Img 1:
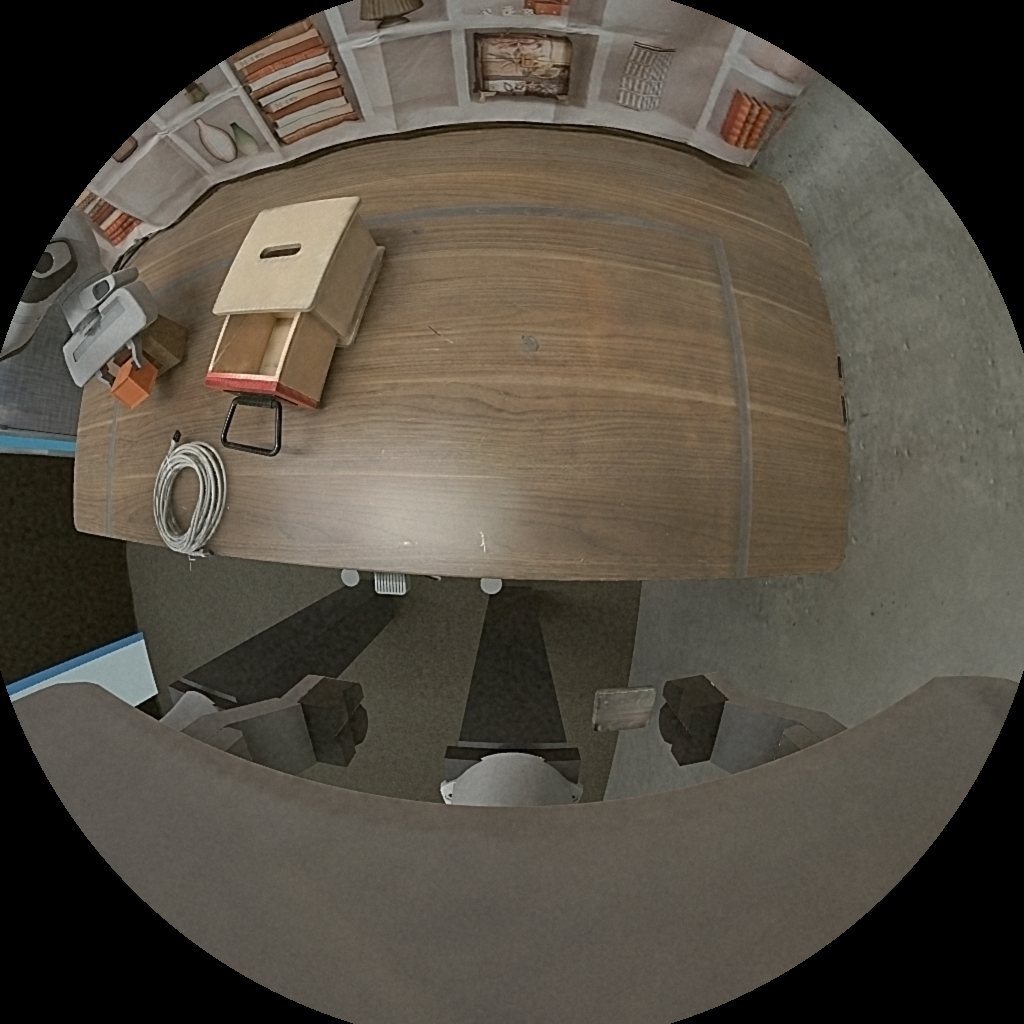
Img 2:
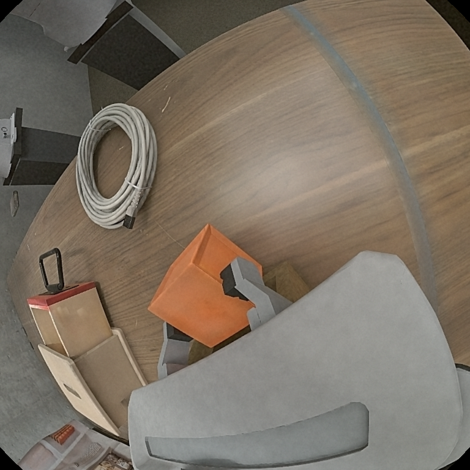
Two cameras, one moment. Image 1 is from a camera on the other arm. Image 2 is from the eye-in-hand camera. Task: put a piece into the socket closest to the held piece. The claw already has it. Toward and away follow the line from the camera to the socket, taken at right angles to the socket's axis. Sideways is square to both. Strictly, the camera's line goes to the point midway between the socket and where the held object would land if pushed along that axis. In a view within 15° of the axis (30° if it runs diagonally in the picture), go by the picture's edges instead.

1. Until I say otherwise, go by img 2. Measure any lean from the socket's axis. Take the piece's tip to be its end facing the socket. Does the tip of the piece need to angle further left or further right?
Further left
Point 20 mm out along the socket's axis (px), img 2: [228, 297]
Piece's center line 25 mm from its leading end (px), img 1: [134, 380]
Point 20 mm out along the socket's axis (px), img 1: [138, 374]
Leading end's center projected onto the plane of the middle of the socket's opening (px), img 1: [140, 363]
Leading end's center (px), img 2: [237, 306]
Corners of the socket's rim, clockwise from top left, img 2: [224, 307], [275, 275], [278, 324], [211, 355]
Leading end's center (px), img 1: [138, 369]
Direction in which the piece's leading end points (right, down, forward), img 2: [0.75, 0.62, 0.24]
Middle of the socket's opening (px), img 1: [142, 364]
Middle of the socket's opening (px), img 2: [245, 314]
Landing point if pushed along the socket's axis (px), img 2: [246, 315]
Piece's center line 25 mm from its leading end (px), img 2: [211, 288]
